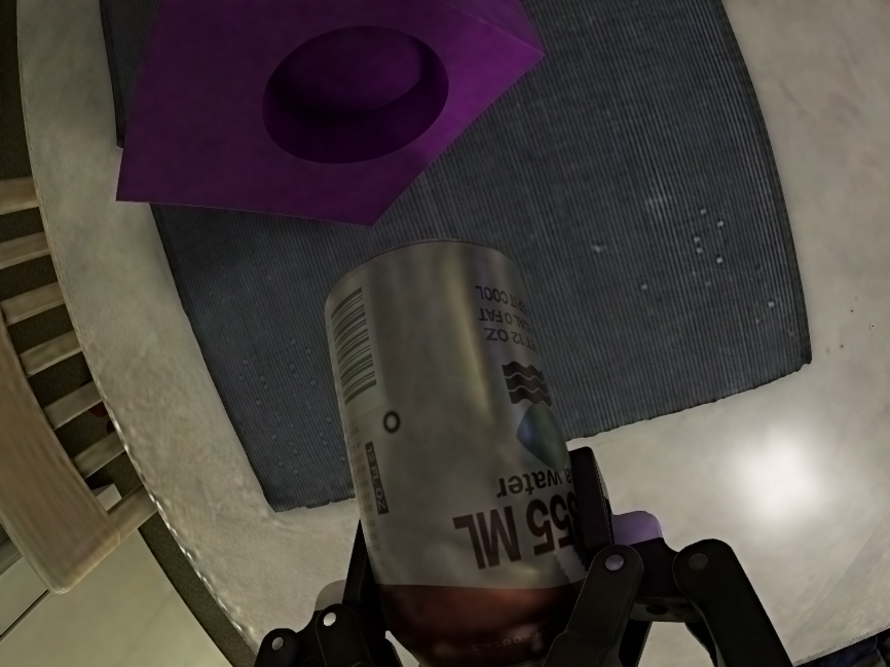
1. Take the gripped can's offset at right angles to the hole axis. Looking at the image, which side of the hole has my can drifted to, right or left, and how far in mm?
Right, 11.5 mm
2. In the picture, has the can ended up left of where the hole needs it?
No
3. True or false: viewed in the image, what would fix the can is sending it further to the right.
False
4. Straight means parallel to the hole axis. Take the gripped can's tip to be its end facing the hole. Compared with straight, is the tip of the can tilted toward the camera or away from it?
The tip is tilted 4° away from the camera.
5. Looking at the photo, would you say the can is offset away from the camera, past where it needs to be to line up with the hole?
Yes
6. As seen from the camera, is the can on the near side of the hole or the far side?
far
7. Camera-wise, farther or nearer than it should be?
Farther
